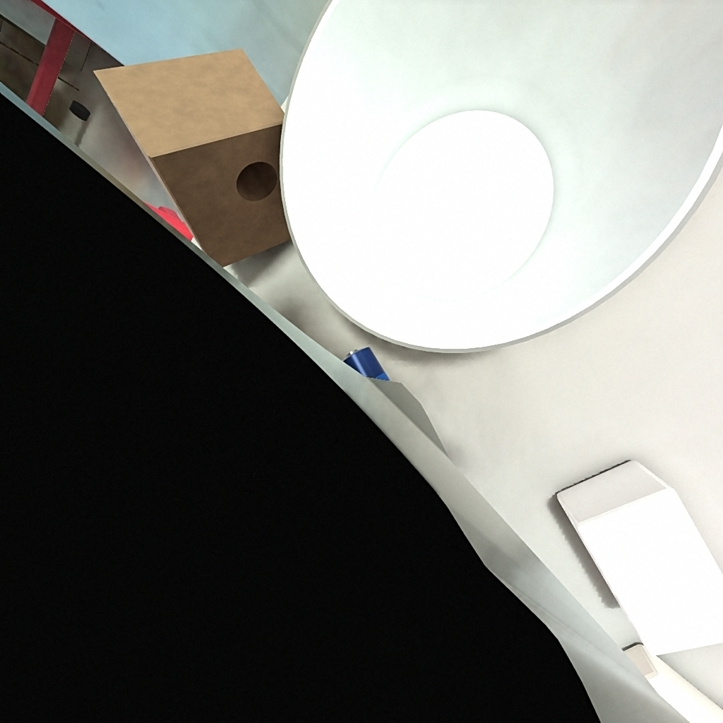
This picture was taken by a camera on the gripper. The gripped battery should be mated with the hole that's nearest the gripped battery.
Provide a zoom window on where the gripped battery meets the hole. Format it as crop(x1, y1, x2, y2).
crop(110, 40, 440, 370)
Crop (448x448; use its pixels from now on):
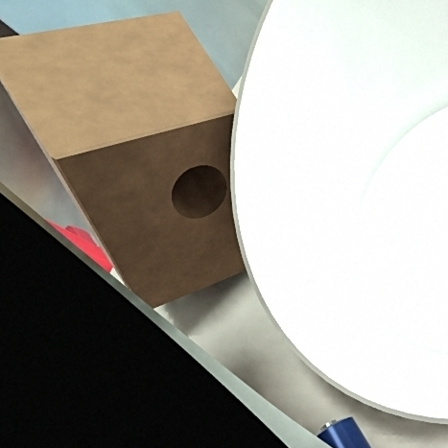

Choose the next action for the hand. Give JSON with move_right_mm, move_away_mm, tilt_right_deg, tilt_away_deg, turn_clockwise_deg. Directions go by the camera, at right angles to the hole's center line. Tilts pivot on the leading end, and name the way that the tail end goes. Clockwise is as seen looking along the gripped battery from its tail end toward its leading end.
{"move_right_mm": 5.7, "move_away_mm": 6.6, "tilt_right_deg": 1, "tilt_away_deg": 5, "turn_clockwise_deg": 0}

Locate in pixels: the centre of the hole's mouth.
(200,193)

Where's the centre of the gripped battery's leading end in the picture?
(328,424)

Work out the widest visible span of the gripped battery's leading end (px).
42 px

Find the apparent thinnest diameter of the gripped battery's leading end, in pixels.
7 px

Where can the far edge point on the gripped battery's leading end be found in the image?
(330,426)

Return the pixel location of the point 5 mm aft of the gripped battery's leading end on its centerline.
(337,439)

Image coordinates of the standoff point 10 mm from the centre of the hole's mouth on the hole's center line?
(217,220)

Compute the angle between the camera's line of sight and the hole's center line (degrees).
50 deg

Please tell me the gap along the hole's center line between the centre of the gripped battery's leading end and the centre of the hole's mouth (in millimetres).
82 mm

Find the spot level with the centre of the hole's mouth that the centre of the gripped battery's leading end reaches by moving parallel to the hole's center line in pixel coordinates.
(174,188)

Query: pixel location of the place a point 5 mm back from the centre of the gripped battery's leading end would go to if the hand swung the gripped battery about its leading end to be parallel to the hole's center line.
(337,439)

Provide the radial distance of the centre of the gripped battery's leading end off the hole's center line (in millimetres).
9 mm
